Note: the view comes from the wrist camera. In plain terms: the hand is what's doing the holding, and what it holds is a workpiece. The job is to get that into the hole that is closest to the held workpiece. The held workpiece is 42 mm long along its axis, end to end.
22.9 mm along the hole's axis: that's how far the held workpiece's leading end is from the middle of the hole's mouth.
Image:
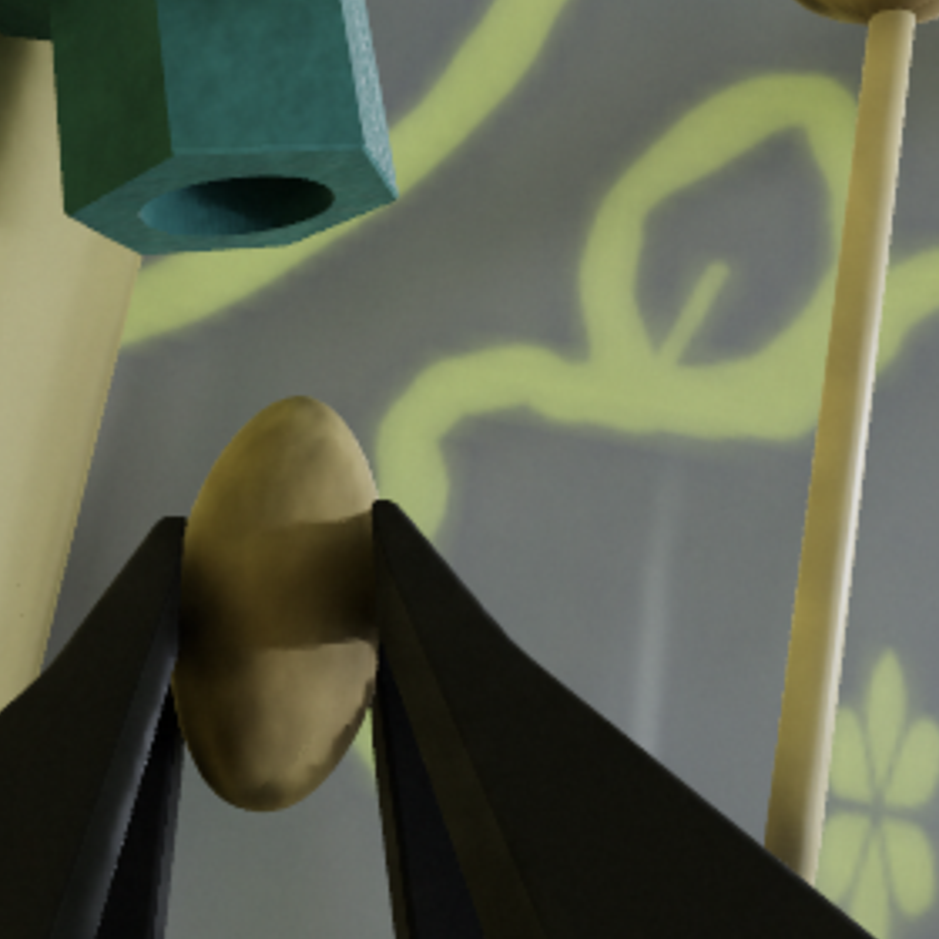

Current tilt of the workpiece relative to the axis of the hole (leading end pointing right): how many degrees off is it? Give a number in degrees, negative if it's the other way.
14
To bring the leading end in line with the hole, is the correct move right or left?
Left
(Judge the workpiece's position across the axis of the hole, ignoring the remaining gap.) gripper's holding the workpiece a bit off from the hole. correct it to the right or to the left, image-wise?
to the left
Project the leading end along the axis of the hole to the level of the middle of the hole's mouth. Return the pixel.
(279, 215)
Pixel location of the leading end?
(304, 398)
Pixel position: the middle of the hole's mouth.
(239, 208)
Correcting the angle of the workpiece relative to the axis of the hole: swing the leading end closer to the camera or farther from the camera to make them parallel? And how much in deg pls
Closer, 13 deg
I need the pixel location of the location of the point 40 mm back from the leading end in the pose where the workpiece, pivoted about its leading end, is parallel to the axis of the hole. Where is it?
(356, 774)
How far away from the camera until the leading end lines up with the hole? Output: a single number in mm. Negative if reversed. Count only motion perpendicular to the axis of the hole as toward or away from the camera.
-4.9
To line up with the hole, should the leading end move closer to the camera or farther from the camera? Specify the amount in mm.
Closer, 4.9 mm
